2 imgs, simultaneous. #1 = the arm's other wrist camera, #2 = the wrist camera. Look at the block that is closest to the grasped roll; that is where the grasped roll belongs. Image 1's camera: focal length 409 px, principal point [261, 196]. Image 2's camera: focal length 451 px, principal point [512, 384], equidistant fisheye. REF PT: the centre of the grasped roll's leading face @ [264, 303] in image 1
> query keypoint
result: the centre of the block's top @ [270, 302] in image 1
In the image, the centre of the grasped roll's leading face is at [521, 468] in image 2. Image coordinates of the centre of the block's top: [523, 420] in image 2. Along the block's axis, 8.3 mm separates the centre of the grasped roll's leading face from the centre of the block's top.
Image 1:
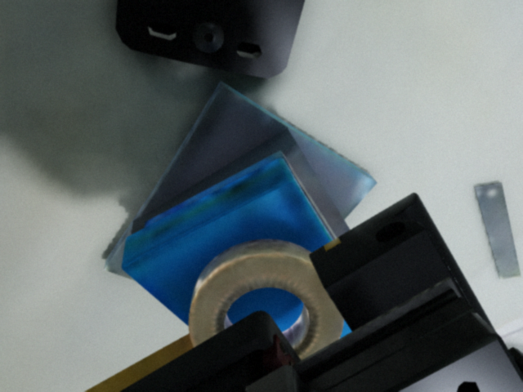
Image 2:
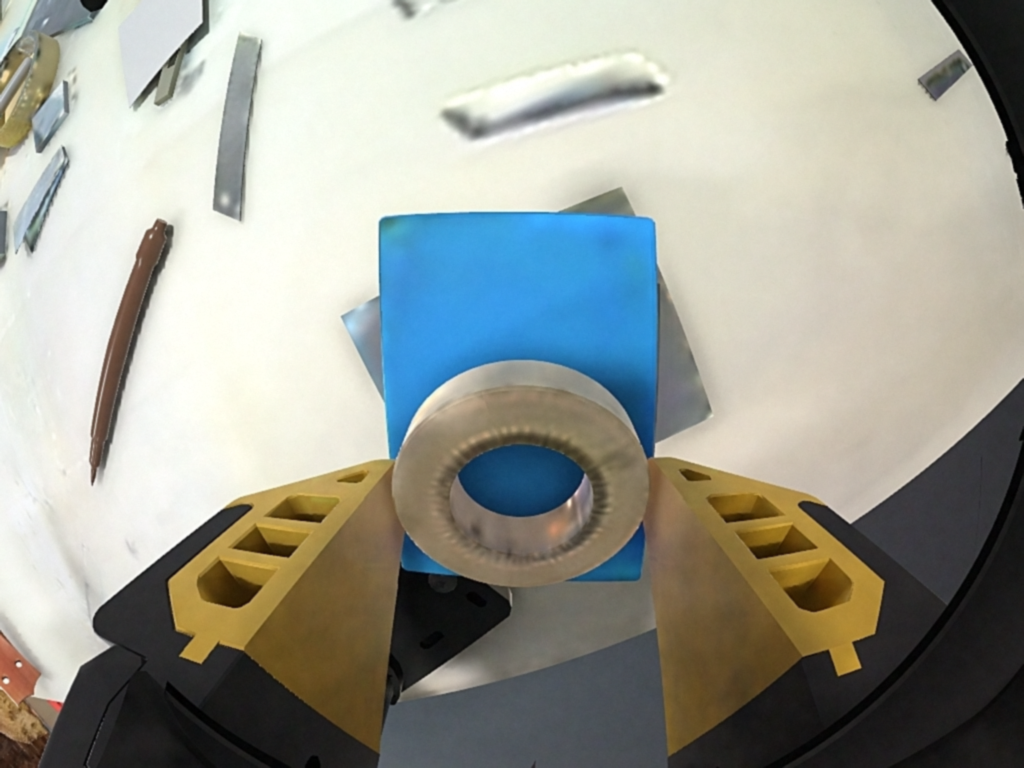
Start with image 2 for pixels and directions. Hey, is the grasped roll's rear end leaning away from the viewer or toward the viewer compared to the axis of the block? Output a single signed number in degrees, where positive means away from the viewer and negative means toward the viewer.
13.9
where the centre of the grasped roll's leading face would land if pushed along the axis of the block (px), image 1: [260, 288]
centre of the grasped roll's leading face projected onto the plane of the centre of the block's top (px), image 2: [520, 456]
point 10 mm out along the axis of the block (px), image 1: [275, 321]
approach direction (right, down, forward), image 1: [-0.18, -0.51, 0.84]
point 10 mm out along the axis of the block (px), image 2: [524, 433]

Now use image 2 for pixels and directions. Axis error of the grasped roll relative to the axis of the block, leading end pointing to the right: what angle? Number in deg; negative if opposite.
1.3

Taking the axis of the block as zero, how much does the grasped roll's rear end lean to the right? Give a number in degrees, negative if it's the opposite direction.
-1.3
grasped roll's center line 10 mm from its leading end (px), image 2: [521, 496]
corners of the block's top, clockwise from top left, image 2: [377, 216], [663, 215], [641, 581], [403, 584]

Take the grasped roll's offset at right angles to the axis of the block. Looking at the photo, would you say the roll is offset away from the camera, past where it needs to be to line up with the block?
Yes

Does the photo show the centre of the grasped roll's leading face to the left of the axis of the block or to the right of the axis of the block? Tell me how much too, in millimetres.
left, 1 mm
